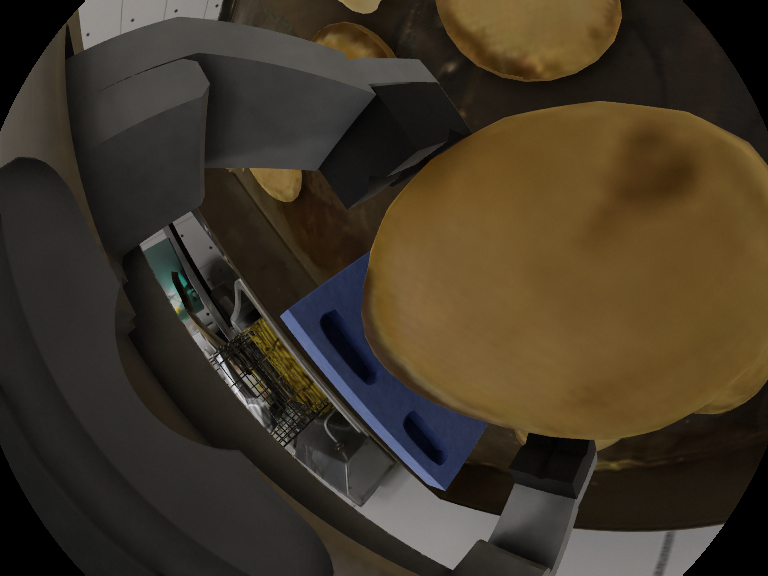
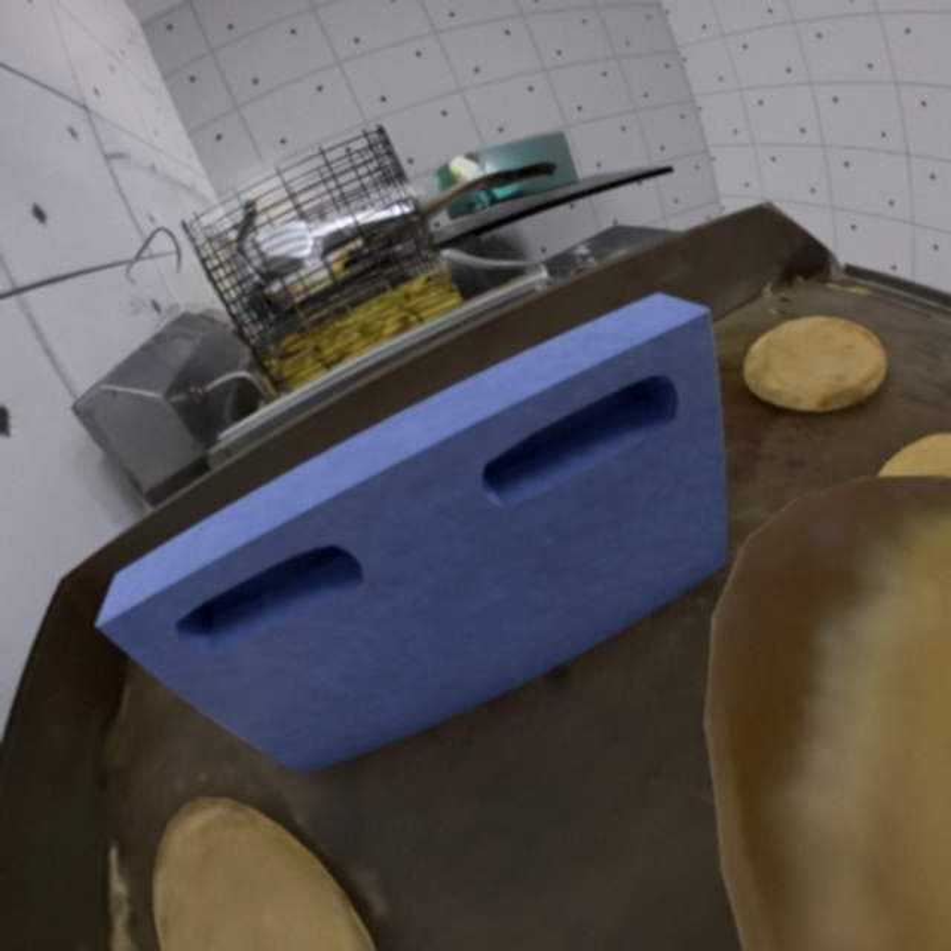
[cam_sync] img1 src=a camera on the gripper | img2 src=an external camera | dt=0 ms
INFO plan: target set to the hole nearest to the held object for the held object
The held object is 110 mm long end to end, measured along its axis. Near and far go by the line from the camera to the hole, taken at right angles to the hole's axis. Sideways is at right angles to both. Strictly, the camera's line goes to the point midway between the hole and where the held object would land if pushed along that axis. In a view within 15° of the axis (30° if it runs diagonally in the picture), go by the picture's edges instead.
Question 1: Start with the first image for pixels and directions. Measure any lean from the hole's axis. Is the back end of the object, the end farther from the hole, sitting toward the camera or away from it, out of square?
Toward the camera
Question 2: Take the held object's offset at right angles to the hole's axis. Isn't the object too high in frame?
No
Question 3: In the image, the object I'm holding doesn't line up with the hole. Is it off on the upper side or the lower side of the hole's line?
lower
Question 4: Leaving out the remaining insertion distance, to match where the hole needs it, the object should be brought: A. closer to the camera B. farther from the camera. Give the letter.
B
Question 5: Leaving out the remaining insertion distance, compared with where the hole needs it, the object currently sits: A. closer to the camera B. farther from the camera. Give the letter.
A
